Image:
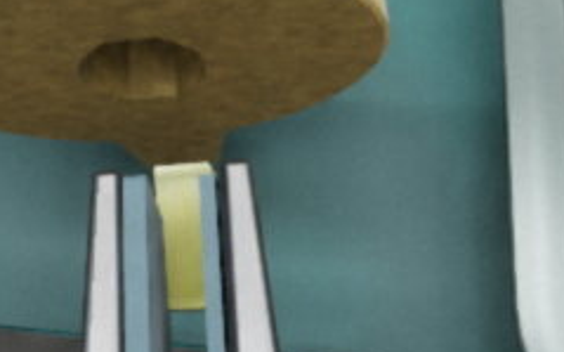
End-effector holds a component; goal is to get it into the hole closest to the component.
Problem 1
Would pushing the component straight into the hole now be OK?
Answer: No. Swing the component's back end 6.1° towards the camera, pivoting on its leading end. Move the component 6.2 mm left and 2.5 mm towards the camera. Then guide it straight in.

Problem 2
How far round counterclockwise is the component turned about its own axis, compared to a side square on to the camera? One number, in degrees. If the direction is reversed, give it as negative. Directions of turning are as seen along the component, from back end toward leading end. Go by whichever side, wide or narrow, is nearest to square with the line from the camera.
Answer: 4.9

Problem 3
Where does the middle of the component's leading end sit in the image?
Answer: (189, 176)

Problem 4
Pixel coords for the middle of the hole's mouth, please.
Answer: (142, 71)

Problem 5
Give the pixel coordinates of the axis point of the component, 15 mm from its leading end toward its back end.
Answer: (196, 273)

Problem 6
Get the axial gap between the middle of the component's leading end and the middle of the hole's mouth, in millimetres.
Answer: 16.8

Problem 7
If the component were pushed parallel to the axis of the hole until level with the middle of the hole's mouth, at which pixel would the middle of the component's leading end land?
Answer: (182, 74)

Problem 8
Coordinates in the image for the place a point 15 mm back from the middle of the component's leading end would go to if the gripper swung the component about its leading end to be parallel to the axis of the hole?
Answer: (196, 272)
